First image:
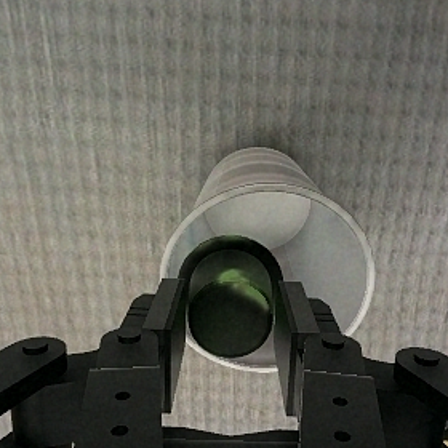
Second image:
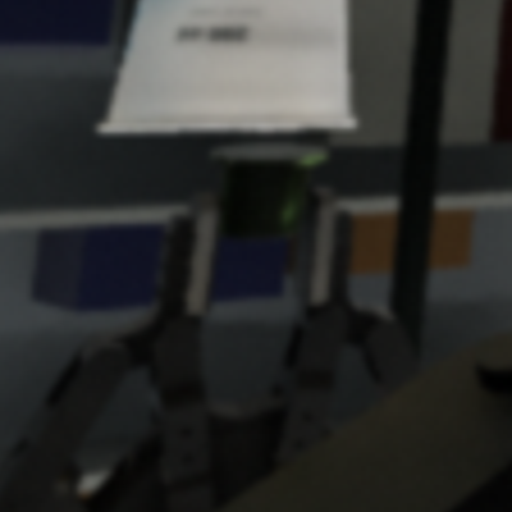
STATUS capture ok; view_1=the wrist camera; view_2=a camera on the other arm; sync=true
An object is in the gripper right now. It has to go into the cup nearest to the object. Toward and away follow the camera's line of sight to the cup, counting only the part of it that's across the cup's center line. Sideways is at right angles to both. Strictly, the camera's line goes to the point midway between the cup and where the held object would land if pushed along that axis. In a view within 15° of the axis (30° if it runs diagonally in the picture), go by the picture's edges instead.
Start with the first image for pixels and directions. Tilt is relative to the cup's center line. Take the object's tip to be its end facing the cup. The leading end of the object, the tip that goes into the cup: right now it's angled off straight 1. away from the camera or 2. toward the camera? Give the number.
1
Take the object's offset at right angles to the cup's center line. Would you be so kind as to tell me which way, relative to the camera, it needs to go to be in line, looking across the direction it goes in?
Away from the camera
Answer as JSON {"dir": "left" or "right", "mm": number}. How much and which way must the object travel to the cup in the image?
{"dir": "right", "mm": 12.0}
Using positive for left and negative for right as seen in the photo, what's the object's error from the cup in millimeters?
+12.0 mm
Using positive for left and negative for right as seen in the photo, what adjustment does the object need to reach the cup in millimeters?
-12.0 mm
